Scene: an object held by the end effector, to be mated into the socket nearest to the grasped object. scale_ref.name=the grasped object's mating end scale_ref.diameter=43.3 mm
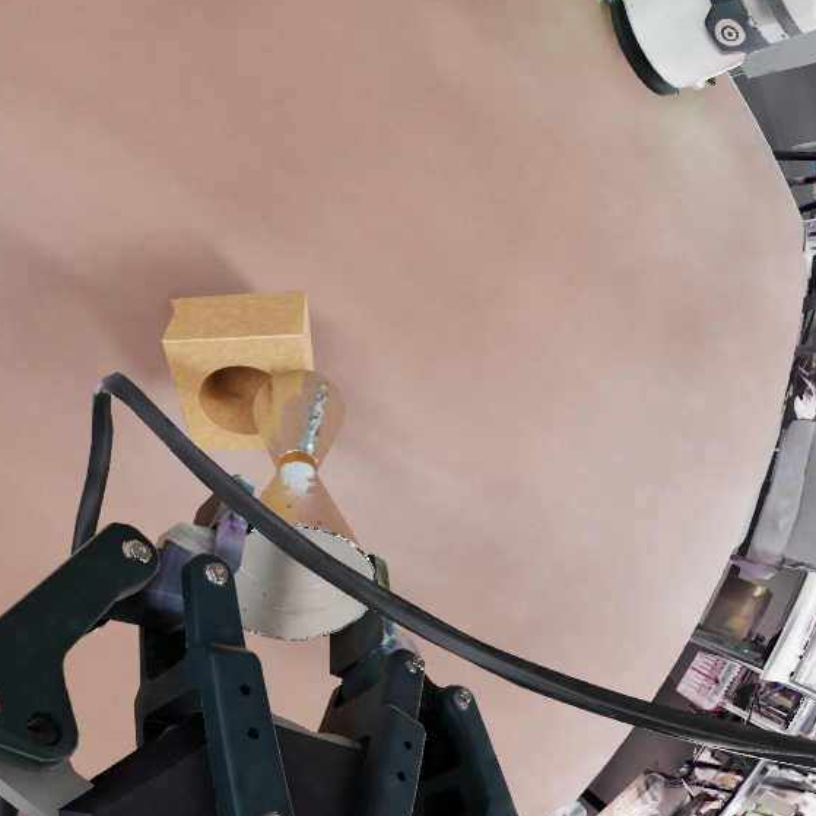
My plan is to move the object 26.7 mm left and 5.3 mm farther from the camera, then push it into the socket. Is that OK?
Not yet. Tilt the object's back end 16.6° farther from the camera, pivoting on its leading end. Then make that move, and push it straight in.
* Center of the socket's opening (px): (244, 402)
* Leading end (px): (299, 411)
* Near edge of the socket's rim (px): (247, 366)
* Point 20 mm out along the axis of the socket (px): (238, 430)
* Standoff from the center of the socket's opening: 7.1 mm
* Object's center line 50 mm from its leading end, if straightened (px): (292, 495)
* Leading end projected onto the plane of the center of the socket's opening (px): (300, 401)
